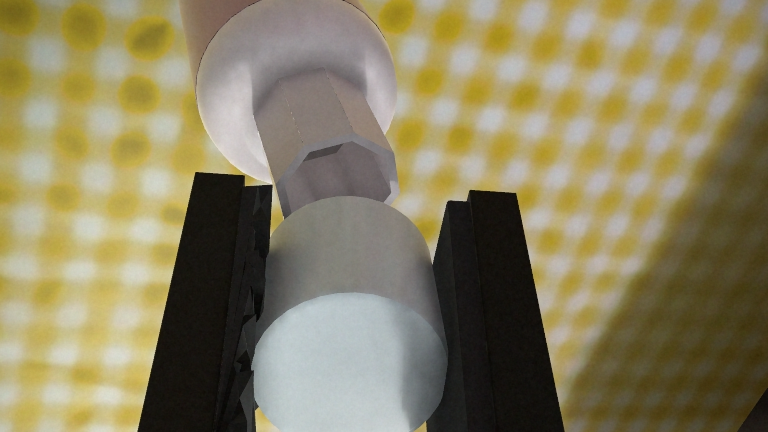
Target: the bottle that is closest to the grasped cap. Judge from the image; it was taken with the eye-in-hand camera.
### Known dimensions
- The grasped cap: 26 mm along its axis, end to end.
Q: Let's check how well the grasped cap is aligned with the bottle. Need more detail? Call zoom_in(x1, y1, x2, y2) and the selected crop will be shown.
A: zoom_in(140, 32, 540, 432)
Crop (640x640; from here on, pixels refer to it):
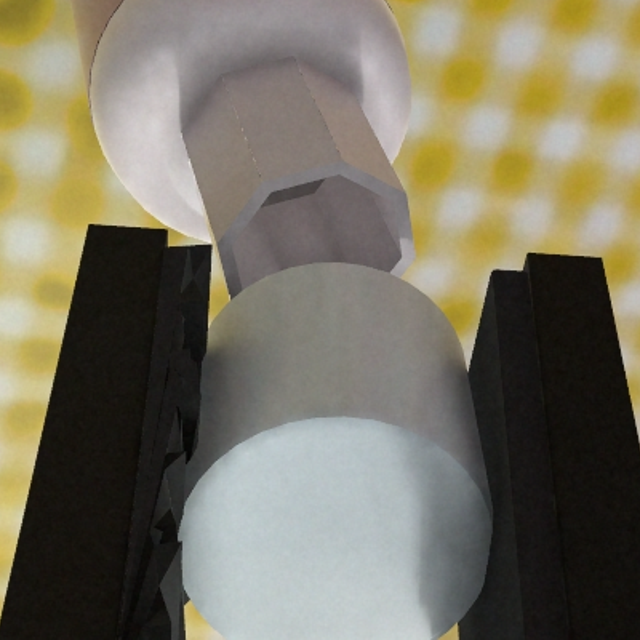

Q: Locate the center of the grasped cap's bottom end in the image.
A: (330, 382)

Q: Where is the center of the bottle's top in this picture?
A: (318, 253)

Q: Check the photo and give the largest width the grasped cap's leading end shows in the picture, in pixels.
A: 273 px

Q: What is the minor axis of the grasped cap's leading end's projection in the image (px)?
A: 232 px

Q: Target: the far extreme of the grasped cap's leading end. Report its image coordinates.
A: (370, 489)

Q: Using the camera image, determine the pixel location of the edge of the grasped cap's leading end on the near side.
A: (288, 266)

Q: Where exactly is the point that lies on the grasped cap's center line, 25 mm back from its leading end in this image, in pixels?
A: (335, 545)

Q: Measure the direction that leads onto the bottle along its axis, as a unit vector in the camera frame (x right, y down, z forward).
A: [-0.27, -0.57, 0.77]

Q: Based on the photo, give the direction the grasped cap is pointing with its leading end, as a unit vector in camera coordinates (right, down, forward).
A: [-0.05, -0.47, 0.88]

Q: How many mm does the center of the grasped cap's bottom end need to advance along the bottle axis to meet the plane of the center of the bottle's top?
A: 12.4 mm

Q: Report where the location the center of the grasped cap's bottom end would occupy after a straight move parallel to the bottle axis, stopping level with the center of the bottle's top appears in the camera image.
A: (301, 306)

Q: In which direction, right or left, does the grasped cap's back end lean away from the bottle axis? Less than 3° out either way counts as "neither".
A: Left

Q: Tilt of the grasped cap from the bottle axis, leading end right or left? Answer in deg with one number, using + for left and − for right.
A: -10

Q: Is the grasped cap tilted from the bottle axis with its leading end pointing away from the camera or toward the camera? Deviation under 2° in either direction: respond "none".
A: Away

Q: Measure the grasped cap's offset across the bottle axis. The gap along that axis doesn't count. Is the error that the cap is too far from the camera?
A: Yes

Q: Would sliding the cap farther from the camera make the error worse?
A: Yes
